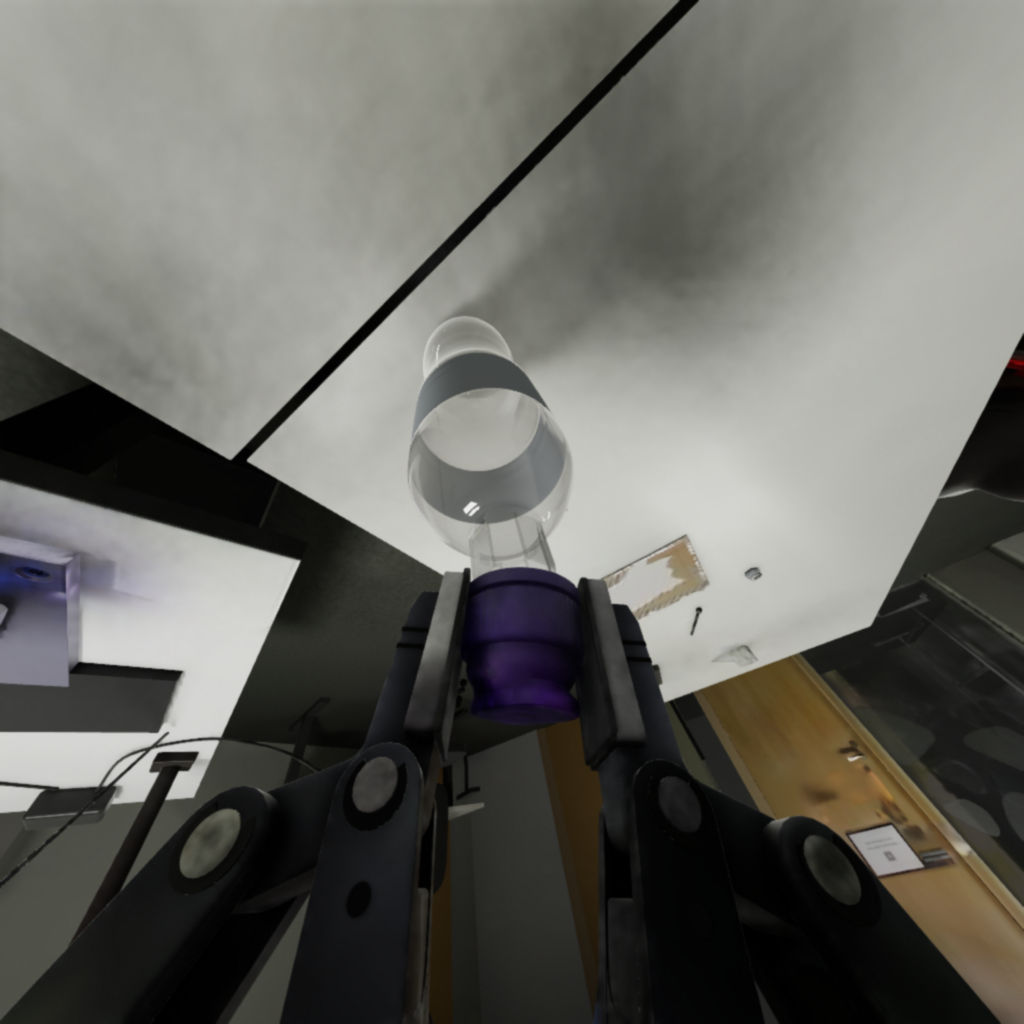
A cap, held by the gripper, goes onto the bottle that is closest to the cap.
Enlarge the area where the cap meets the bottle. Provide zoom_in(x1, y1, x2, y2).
zoom_in(380, 460, 710, 790)
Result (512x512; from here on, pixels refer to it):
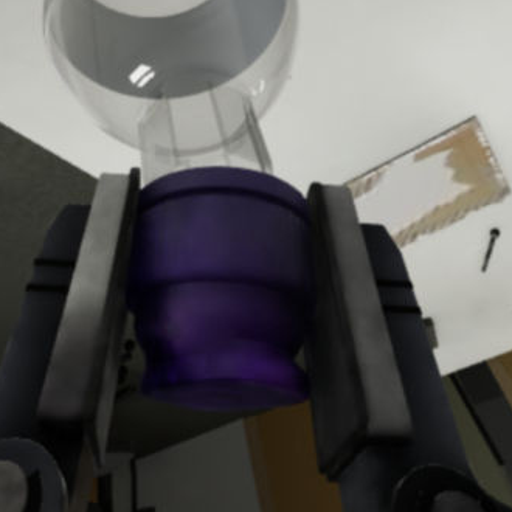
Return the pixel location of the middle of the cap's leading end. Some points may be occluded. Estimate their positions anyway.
[221, 212]
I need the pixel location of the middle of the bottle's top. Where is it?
[213, 194]
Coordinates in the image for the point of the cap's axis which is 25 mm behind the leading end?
[218, 370]
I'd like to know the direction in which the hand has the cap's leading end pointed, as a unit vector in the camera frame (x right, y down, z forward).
[0.04, -0.73, 0.68]
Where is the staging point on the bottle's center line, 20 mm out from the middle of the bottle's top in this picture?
[236, 293]
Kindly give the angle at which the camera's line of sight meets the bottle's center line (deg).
55.9°
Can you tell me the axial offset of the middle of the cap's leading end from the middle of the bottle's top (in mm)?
6.7 mm
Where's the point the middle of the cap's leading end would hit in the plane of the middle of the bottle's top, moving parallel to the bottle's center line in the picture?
[214, 182]
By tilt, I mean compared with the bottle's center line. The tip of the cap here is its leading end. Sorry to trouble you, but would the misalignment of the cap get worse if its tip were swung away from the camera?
No
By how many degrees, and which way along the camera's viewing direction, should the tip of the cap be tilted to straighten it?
3.9° away from the camera
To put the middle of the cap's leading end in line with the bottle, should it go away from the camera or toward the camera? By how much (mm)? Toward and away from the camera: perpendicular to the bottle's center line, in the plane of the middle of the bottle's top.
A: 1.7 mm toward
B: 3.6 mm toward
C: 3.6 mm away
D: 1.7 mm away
C
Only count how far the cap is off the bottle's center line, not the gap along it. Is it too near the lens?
Yes
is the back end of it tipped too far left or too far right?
left
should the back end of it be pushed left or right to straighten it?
right
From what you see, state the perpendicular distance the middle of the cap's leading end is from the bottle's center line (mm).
3.6 mm
